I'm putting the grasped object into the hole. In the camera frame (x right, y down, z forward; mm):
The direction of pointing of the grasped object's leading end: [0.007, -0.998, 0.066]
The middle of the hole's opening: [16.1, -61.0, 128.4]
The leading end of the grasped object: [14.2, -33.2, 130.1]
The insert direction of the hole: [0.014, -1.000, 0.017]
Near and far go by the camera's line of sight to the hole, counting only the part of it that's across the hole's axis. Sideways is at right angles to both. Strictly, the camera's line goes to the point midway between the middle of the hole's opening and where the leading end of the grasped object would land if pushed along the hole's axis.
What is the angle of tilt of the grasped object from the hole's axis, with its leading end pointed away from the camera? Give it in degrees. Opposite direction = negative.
3

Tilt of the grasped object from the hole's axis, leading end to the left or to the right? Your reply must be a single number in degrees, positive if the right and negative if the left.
-1

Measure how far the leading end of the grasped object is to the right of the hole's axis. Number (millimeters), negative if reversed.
-2

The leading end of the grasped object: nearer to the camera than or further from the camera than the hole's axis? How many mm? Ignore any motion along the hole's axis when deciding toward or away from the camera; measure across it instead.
further, 2 mm
